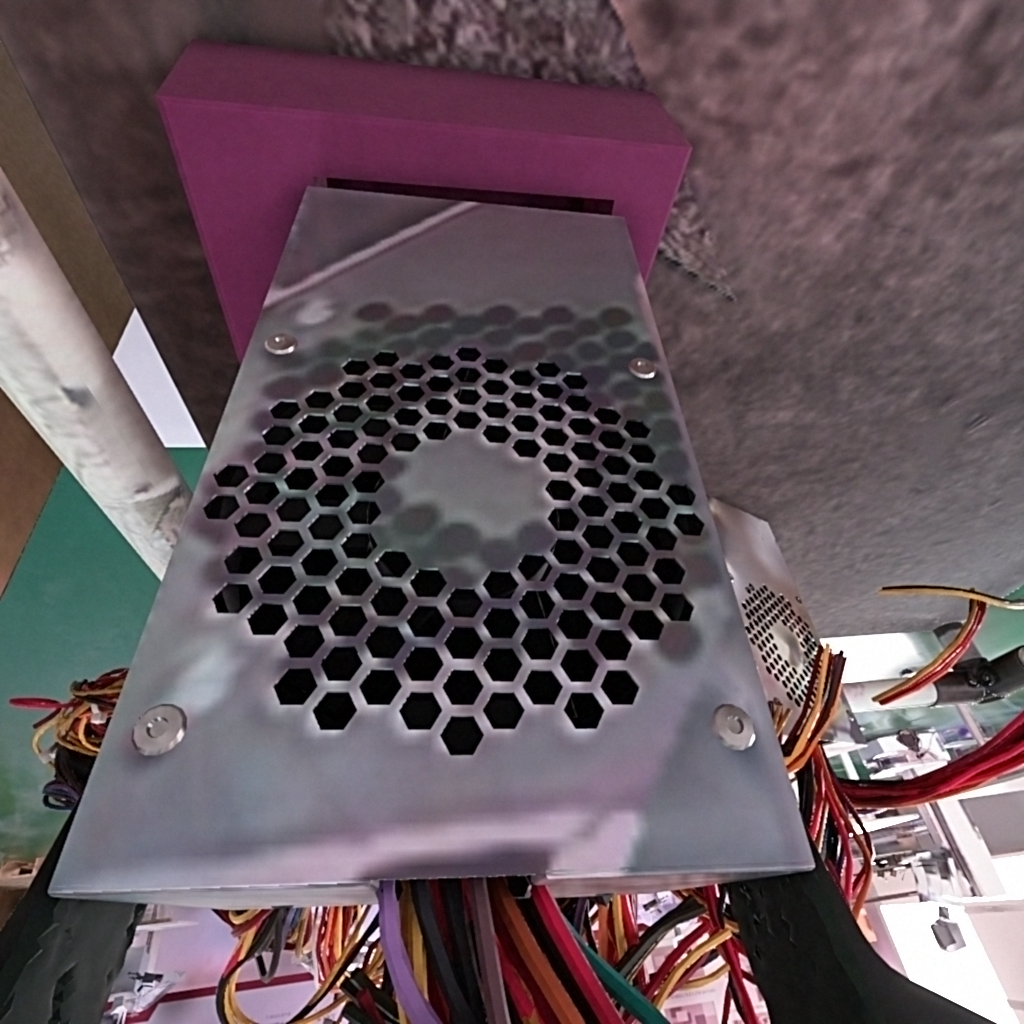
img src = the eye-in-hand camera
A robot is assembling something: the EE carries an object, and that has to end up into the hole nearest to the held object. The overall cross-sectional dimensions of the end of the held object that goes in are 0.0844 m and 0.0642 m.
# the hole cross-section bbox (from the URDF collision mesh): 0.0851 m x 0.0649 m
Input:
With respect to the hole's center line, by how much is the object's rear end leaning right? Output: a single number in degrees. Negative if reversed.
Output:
-5
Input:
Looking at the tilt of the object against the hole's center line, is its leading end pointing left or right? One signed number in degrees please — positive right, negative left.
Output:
+5
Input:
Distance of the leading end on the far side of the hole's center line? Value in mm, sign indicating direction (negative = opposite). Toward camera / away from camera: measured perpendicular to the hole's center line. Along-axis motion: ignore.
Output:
-3
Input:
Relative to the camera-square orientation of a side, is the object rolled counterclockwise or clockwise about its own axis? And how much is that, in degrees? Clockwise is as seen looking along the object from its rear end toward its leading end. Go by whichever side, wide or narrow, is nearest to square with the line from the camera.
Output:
2 degrees clockwise
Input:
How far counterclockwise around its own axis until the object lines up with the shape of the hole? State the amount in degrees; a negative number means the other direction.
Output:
-1
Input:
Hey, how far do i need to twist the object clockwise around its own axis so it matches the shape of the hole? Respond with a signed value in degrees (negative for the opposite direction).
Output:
+1
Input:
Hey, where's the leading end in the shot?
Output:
(465, 307)
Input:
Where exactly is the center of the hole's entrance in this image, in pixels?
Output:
(463, 293)
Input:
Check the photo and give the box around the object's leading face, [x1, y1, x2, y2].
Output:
[307, 185, 624, 393]
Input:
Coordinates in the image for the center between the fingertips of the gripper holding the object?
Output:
(457, 724)
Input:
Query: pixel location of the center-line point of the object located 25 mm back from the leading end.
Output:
(463, 360)
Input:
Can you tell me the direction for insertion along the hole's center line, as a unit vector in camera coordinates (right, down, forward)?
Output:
[-0.12, -0.80, 0.58]
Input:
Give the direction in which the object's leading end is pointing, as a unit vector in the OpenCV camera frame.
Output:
[-0.04, -0.81, 0.59]
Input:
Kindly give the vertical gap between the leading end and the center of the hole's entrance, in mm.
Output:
11
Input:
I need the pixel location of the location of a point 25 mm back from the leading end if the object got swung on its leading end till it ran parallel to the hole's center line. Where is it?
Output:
(471, 359)
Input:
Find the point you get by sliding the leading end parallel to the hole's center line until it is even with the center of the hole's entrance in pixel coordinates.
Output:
(462, 286)
